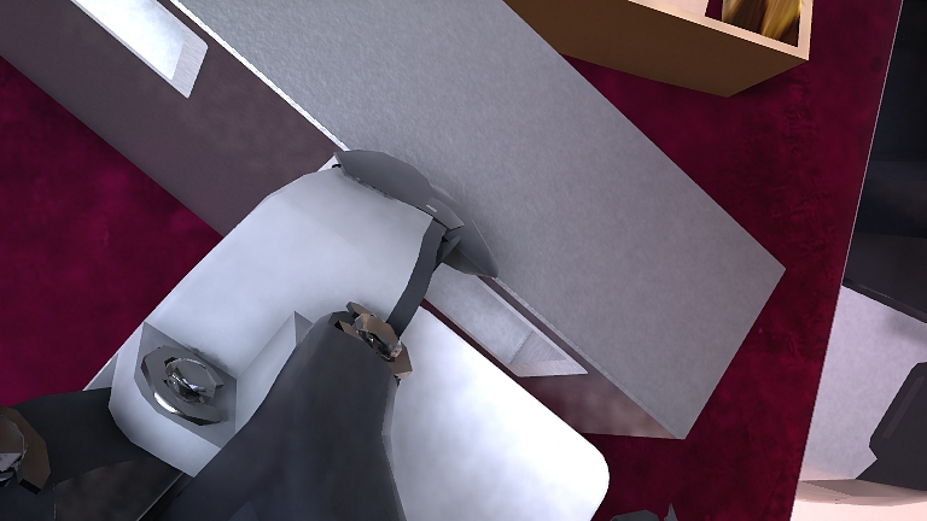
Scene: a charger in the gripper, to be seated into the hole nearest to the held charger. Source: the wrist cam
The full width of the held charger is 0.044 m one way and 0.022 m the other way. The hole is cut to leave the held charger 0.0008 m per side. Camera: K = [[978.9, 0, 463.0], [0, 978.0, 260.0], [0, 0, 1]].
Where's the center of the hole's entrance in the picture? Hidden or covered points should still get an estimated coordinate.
[436, 278]
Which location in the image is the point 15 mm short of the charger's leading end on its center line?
[435, 462]
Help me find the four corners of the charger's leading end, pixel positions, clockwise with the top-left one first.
[373, 315], [410, 295], [614, 461], [554, 460]
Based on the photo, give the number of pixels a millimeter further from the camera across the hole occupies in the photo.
1.8
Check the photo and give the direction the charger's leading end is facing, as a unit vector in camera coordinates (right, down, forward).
[0.56, -0.75, 0.35]
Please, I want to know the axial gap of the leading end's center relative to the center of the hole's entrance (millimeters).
10.5 mm
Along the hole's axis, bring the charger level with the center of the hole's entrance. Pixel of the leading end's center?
[524, 333]
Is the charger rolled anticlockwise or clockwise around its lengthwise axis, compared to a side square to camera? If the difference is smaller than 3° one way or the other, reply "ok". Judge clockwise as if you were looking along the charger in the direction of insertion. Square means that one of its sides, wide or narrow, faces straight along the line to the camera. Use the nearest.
Clockwise
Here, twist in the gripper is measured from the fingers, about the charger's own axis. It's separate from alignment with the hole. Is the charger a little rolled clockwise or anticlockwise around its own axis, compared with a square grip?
Anticlockwise
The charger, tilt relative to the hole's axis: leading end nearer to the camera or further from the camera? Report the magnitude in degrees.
Further, 1°
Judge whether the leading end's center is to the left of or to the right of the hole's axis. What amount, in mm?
Right, 17.0 mm
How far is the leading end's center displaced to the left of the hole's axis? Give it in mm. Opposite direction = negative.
-17.0
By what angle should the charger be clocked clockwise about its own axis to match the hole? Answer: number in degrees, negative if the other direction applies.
3
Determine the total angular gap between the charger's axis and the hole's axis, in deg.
1°
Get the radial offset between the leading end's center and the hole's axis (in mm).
17.4 mm
